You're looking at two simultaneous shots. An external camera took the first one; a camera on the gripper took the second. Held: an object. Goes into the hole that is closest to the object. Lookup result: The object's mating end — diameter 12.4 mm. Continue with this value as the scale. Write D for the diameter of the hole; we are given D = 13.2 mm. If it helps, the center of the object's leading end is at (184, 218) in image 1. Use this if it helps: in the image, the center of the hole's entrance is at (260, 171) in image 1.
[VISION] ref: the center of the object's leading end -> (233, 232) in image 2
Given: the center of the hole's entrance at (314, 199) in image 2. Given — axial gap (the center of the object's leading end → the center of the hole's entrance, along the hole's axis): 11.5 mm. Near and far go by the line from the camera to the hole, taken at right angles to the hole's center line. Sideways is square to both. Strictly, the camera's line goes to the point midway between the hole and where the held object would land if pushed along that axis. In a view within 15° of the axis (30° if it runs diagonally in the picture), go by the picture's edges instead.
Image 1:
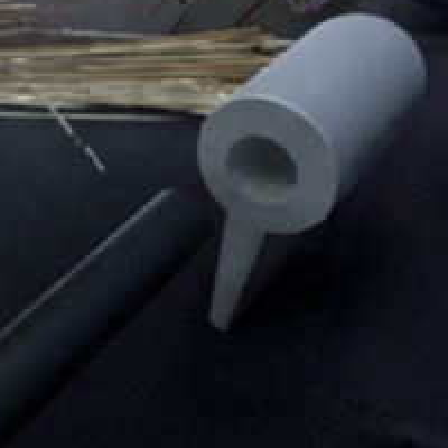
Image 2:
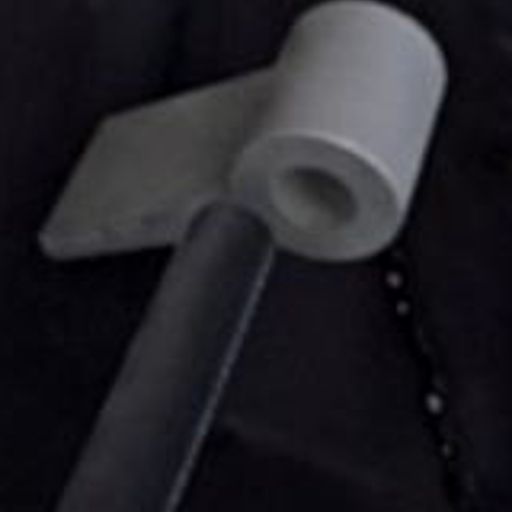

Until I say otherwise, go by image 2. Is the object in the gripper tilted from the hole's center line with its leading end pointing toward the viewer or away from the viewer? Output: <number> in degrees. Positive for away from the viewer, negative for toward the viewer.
0.1

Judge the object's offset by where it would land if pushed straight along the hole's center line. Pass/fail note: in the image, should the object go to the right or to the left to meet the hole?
To the right
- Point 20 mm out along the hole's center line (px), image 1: (187, 241)
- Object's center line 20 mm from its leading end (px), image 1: (108, 289)
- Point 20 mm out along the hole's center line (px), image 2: (274, 301)
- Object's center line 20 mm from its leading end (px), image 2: (187, 340)
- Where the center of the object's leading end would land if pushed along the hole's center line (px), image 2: (257, 176)
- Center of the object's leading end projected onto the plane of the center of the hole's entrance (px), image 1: (222, 183)

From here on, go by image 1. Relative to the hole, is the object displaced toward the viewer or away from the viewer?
Away from the viewer

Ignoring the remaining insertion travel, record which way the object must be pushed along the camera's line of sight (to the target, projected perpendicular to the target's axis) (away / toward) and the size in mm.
Toward, 8.4 mm

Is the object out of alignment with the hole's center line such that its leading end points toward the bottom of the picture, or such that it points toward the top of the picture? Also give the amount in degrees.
0.0°
